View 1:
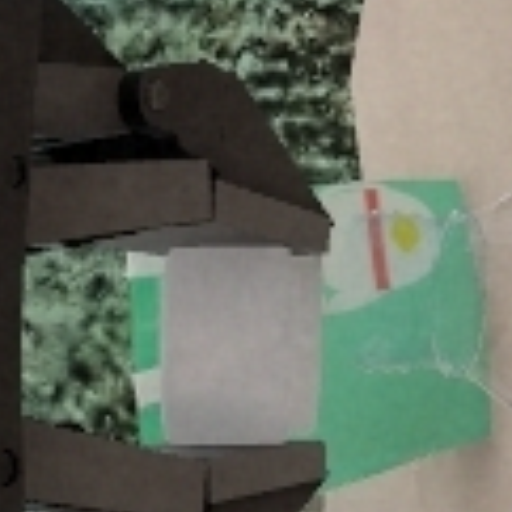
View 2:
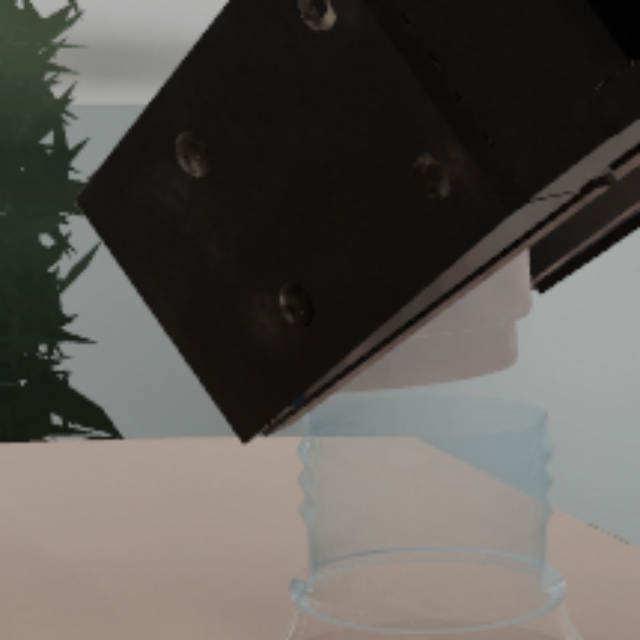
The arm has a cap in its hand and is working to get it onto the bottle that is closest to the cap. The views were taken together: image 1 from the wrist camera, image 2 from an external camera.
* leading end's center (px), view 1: (312, 344)
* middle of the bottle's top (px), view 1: (363, 290)
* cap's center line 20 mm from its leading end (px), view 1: (191, 345)
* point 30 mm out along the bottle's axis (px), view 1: (180, 288)
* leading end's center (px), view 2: (370, 371)
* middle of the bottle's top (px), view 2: (426, 435)
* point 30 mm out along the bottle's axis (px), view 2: (423, 138)
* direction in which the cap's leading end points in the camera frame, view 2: [0.06, 0.98, 0.19]
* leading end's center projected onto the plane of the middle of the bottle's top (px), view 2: (371, 450)
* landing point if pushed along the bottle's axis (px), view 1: (358, 345)
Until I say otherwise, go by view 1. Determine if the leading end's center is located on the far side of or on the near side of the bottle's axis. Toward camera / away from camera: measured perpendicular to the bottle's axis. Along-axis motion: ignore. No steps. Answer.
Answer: far side
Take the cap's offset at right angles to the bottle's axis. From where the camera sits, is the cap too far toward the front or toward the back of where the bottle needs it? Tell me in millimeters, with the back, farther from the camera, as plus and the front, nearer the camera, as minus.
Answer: +2.2 mm
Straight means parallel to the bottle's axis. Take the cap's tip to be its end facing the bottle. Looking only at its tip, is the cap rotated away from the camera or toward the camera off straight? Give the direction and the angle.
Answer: Toward the camera, 4°
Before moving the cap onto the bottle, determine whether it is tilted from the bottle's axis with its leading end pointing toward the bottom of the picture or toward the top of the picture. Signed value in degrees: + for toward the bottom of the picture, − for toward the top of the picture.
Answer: 0
